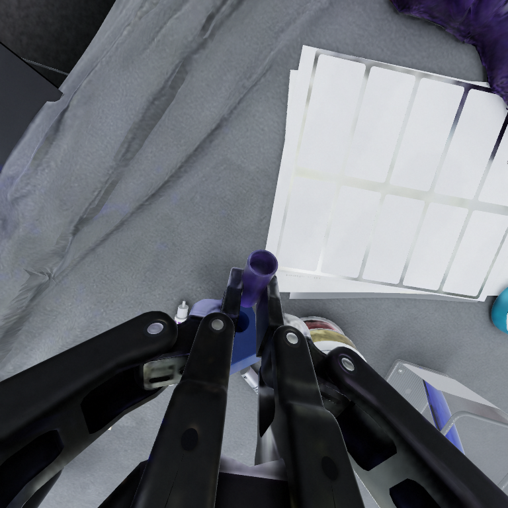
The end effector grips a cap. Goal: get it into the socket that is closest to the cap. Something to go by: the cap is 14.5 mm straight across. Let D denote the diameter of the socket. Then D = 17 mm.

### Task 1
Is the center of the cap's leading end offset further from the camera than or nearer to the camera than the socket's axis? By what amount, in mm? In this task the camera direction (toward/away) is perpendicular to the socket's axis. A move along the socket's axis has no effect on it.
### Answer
further, 2.1 mm

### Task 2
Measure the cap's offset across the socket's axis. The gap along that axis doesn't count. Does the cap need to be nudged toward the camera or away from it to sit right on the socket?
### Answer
Toward it

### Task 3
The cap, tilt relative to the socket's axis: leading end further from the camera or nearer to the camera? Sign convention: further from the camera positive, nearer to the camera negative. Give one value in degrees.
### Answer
11
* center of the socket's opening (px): [238, 321]
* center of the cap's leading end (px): [246, 296]
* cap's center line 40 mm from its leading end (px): [260, 267]
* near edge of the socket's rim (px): [234, 331]
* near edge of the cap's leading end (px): [243, 307]
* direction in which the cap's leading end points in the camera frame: [-0.19, 0.53, 0.83]
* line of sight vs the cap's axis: 21 degrees
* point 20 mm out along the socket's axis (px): [242, 308]
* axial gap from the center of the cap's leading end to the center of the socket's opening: 33.1 mm
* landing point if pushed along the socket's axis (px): [239, 318]
